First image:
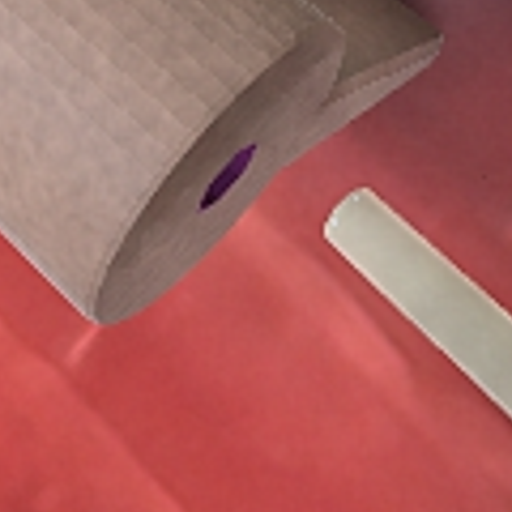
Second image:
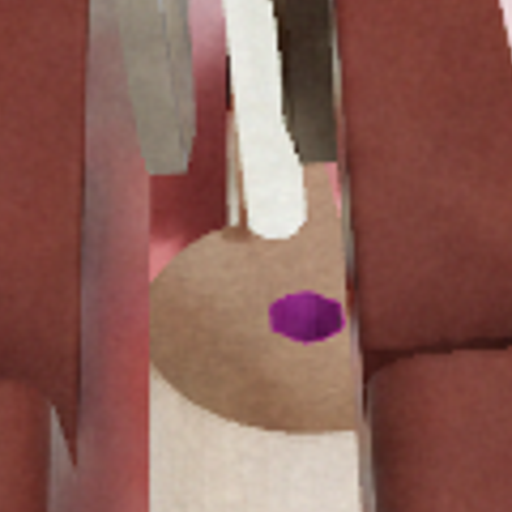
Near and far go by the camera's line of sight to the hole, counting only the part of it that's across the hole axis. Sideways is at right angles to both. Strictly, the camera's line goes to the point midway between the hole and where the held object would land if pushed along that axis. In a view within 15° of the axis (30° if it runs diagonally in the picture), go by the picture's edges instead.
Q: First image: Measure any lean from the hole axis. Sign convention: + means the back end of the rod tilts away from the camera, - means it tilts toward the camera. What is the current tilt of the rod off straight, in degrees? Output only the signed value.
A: -15
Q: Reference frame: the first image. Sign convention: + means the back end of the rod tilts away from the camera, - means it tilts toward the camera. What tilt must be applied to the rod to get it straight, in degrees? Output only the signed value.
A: +15
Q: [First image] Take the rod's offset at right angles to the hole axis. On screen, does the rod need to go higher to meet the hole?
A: No
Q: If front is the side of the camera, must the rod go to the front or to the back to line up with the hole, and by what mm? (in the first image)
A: To the front, 2.0 mm.
